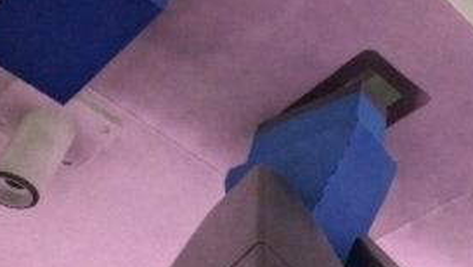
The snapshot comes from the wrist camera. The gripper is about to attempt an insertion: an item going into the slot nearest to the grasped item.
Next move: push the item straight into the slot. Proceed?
No. Roll the item 12 degrees anticlockwise, as seen from its back end. Shift the item 0.003 m to the right. Then guide it straight in.

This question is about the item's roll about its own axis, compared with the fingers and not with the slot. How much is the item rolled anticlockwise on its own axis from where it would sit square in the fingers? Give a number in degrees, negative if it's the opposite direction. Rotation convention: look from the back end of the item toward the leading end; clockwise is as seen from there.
-13
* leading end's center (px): (321, 117)
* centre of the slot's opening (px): (340, 115)
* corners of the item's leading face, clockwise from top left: (257, 124), (362, 79), (387, 111), (284, 152)
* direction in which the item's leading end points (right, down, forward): [0.06, -0.68, 0.73]
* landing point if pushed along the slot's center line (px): (322, 110)
